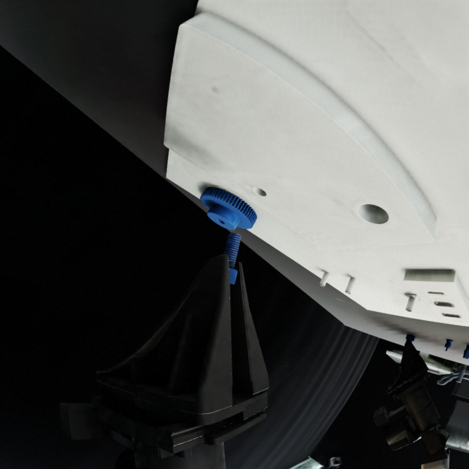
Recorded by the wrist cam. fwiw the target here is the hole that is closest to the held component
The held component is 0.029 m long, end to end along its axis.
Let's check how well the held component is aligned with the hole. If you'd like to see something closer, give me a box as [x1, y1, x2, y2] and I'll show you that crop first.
[190, 150, 330, 290]
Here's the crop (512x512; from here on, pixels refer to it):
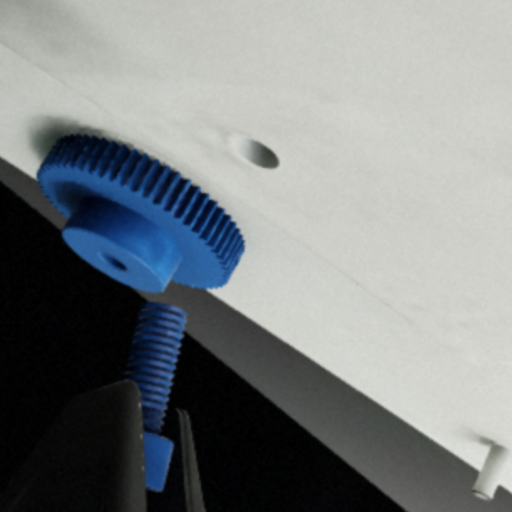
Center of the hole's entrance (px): [256, 153]
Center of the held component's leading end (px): [164, 309]
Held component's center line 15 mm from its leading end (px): [142, 399]
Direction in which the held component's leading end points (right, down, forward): [0.23, -0.95, 0.23]
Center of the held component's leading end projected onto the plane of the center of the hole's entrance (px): [258, 141]
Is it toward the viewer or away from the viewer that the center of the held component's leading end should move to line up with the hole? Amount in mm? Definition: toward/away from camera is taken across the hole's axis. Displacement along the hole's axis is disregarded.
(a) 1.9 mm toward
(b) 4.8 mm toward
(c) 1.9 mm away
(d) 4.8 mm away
d
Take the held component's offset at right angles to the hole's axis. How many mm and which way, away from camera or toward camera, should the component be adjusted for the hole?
4.8 mm away from the camera.
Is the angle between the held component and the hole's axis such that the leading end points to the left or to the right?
Left
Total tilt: 15 degrees
